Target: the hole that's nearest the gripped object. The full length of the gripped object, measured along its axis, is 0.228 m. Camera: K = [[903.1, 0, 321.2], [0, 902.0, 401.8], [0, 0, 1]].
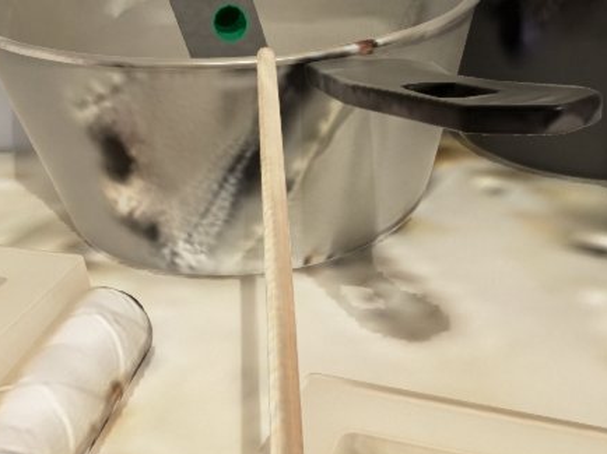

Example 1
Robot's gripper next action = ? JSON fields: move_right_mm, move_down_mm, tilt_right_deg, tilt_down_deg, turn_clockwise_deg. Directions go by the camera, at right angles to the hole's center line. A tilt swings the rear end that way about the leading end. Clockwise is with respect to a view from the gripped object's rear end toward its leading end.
{"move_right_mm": -3.5, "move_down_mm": 5.0, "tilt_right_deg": 8, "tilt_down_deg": -4, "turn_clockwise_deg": 0}
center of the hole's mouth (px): (230, 23)
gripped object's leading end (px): (265, 55)
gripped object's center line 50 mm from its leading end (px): (269, 131)
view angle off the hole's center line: 15°
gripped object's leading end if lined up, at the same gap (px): (254, 74)
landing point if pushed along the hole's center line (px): (239, 6)
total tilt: 9°
